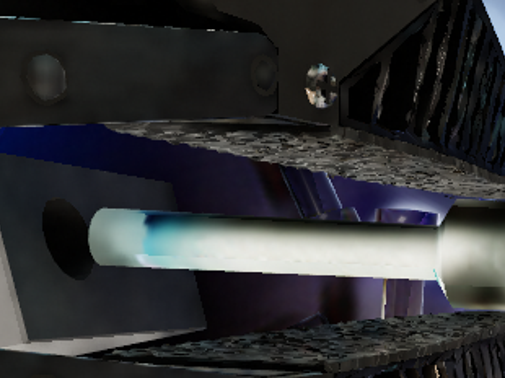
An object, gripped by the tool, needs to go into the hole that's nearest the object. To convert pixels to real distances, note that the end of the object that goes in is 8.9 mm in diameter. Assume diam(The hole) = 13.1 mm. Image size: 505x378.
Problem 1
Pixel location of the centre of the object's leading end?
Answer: (104, 236)
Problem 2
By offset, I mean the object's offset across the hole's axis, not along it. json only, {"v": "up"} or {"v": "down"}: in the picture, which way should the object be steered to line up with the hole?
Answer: {"v": "up"}
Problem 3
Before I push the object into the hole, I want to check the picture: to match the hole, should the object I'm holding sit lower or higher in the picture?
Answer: higher
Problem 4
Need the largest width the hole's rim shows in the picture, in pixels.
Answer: 86
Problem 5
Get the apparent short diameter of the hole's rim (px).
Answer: 44
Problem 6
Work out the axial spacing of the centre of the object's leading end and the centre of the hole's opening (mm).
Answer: 6.0
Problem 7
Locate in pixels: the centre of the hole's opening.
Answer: (68, 238)
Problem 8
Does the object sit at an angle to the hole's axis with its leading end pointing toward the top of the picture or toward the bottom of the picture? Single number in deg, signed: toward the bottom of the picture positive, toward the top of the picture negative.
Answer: -15
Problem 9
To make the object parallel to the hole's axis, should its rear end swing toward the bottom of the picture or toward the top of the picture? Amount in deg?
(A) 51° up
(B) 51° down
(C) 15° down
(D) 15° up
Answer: D
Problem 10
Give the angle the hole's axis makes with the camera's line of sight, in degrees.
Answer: 64
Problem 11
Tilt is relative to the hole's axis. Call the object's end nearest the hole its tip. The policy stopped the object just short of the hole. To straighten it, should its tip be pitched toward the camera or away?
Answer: Its tip should be pitched toward the camera.
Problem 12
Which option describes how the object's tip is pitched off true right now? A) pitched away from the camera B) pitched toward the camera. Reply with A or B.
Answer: A
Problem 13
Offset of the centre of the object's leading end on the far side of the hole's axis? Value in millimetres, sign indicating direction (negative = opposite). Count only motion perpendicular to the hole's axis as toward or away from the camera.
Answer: -2.3
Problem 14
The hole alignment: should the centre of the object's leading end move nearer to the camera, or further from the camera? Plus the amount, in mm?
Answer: 2.3 mm further
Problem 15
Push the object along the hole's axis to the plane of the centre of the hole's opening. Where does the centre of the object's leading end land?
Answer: (62, 244)
